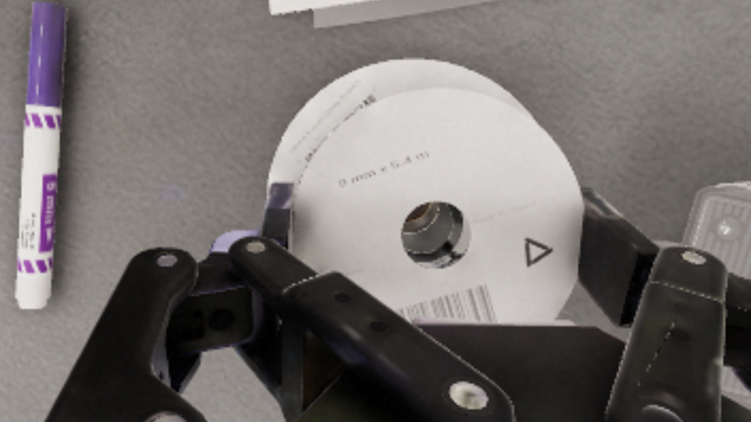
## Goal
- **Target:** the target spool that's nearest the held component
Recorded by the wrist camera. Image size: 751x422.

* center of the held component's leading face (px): (421, 222)
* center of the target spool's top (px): (408, 204)
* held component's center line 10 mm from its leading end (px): (428, 229)
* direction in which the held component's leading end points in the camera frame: [0.04, -0.10, 0.99]
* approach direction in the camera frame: [0.13, -0.06, 0.99]
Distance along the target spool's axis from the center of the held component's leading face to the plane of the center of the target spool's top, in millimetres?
Unclear when looking along the axis: about 6 to 25 mm. A side view would settle it.
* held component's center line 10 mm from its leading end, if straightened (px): (425, 228)
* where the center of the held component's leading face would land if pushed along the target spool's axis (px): (417, 216)
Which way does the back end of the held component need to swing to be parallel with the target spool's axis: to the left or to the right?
left
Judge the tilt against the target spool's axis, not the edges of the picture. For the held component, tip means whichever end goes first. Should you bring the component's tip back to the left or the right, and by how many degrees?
The right, 5.3°
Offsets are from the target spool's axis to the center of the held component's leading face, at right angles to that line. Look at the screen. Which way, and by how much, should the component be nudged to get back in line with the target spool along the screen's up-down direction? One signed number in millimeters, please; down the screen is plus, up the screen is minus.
-4 mm
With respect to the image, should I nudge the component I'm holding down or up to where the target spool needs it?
up
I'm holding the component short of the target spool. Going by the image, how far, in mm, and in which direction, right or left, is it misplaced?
3 mm, right
